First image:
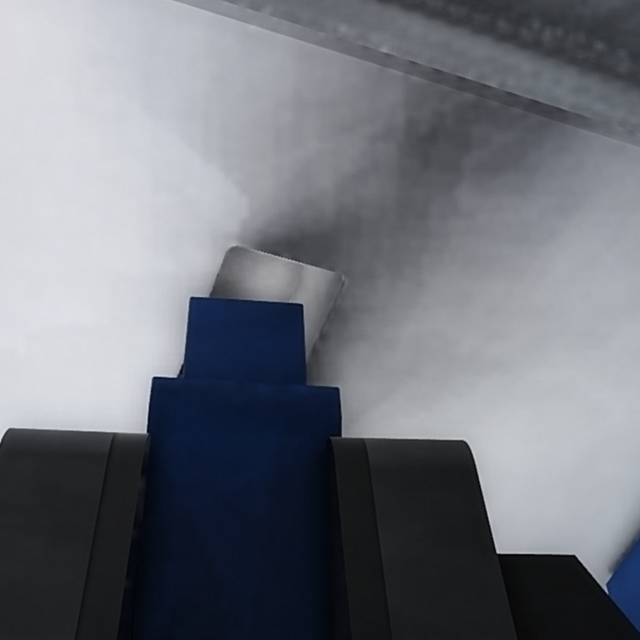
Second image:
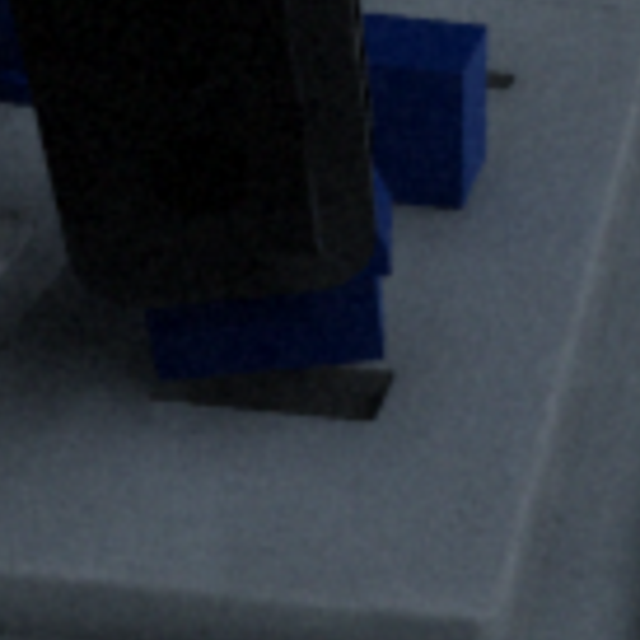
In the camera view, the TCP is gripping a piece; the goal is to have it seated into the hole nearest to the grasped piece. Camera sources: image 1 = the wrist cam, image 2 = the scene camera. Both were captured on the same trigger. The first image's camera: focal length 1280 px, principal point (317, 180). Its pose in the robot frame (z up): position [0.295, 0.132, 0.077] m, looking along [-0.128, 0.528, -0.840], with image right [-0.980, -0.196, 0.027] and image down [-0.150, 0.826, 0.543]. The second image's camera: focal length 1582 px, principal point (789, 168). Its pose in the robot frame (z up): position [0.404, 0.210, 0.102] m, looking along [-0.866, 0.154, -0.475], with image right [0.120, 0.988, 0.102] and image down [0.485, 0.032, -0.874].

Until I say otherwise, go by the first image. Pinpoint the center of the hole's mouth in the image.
(237, 376)
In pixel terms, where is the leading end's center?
(235, 422)
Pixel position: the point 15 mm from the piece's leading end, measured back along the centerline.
(229, 609)
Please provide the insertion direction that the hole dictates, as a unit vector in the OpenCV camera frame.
[-0.03, -0.54, 0.84]
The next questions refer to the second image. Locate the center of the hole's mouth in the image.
(273, 384)
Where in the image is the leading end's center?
(275, 347)
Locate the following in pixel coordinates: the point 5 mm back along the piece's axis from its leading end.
(268, 299)
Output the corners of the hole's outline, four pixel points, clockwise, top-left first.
(177, 349), (393, 369), (373, 420), (147, 400)
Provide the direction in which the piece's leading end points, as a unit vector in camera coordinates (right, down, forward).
[-0.04, 0.87, 0.49]
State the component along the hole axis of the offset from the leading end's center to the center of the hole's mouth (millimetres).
3.9 mm
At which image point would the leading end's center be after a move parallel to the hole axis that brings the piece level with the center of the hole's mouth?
(277, 384)
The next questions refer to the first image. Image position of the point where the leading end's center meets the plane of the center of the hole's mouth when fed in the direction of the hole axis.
(237, 380)
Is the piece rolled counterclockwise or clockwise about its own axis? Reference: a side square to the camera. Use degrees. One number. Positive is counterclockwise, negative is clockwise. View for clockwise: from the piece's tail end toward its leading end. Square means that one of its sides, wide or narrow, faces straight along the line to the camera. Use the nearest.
-3
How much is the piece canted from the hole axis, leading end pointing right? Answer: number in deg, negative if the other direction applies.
0
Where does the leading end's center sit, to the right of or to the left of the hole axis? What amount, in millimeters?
0.0 mm
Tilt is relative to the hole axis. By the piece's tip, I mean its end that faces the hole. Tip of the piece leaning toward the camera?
No
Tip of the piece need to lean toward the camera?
Yes
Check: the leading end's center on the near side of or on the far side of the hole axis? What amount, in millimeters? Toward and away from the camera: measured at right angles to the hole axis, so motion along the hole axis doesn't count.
Far side, 0.3 mm
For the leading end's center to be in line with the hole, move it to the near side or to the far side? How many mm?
Near side, 0.3 mm
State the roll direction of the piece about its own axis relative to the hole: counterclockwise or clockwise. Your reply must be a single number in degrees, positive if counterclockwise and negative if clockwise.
13
